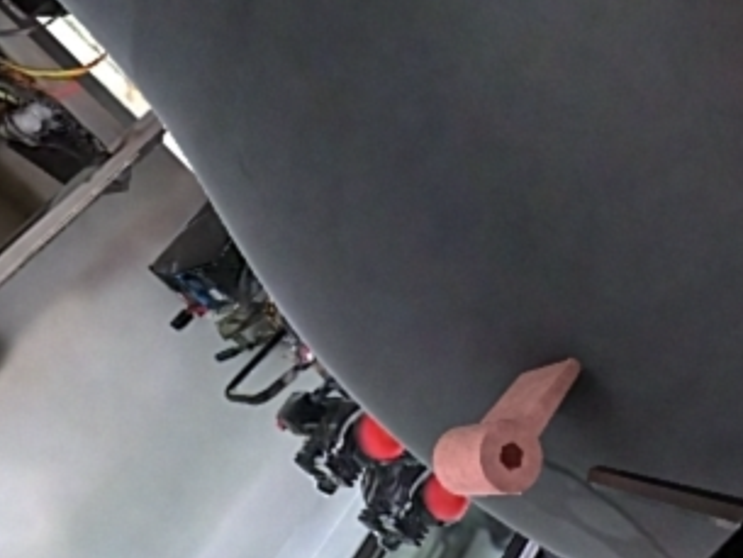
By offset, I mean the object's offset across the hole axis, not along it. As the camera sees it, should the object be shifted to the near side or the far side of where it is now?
the near side
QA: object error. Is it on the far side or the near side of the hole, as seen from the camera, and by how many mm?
Far side, 22 mm
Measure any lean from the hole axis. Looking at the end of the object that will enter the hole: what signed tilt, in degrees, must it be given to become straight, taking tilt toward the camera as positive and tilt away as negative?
14°
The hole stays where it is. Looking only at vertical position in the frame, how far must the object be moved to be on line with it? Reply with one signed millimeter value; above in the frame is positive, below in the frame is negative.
+6 mm
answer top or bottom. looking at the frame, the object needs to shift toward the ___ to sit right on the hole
top
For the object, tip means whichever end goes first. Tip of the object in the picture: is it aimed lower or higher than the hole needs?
higher
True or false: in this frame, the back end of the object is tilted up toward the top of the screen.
False
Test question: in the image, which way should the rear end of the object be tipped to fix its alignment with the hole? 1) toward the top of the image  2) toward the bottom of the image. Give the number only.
1
